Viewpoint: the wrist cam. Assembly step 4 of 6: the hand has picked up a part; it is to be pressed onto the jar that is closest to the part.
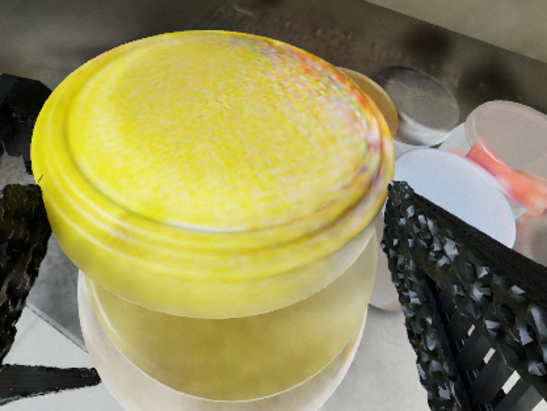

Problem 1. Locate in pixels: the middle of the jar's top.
(231,207)
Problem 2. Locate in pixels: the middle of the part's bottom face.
(219,146)
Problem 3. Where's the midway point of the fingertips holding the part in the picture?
(217,201)
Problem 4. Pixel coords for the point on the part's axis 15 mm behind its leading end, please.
(221,115)
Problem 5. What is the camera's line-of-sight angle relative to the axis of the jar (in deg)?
25
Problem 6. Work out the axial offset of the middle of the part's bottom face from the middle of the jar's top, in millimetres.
14.3
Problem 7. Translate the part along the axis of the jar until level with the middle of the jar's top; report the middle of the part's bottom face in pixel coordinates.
(218,166)
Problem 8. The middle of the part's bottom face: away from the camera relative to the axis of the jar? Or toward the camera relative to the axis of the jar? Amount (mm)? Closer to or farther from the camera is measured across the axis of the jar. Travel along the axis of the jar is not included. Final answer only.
16.8 mm away
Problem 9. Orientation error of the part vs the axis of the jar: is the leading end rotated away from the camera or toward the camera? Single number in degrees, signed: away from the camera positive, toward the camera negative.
-12
